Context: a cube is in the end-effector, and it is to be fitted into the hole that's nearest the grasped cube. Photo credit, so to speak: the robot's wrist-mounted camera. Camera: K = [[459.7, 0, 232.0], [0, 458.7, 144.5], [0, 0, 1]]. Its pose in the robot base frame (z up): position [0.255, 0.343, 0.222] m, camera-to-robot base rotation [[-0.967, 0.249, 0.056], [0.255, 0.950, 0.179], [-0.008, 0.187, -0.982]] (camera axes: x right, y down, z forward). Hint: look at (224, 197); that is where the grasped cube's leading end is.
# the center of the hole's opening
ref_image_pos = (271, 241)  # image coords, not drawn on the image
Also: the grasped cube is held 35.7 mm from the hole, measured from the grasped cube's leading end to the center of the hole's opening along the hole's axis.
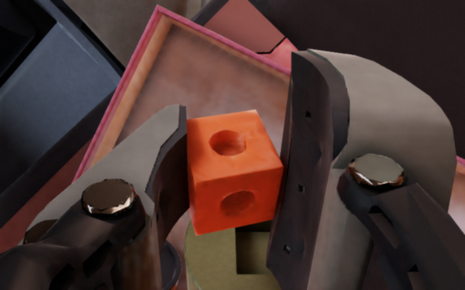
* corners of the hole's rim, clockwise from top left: (234, 212), (302, 212), (311, 274), (236, 274)
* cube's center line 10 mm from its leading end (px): (226, 171)
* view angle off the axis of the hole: 33 deg
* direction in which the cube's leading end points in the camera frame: [-0.06, 0.71, 0.70]
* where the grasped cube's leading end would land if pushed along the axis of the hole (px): (222, 268)
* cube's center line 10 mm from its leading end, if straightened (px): (225, 171)
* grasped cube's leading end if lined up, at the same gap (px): (283, 169)
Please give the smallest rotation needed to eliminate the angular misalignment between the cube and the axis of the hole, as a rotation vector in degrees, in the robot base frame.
[0, 1, 1]
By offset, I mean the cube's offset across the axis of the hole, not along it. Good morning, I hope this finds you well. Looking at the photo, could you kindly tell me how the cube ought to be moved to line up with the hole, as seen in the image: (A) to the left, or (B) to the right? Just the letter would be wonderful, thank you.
B
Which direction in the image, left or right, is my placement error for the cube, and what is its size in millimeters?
Left, 15 mm
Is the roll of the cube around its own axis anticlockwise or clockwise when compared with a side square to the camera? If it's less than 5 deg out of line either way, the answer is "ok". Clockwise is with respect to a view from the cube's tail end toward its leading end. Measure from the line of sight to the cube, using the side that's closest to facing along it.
anticlockwise
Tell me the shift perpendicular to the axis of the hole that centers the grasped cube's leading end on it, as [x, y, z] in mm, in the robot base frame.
[-16.5, -1.0, -8.6]
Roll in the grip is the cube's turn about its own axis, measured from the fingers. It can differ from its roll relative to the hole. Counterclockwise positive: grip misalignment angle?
+15°
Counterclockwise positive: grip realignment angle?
-15°
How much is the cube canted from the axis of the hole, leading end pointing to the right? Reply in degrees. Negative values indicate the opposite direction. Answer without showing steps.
-1
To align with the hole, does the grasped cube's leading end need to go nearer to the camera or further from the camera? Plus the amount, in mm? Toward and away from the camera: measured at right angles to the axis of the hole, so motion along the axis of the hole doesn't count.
12 mm further
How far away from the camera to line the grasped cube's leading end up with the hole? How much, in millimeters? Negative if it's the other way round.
12
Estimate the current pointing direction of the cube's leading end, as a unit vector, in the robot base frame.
[0.27, 0.78, -0.56]
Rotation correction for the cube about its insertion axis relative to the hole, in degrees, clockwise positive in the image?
+15
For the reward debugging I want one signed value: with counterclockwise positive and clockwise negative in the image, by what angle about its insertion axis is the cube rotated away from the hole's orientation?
15°
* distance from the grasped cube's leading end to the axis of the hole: 19 mm
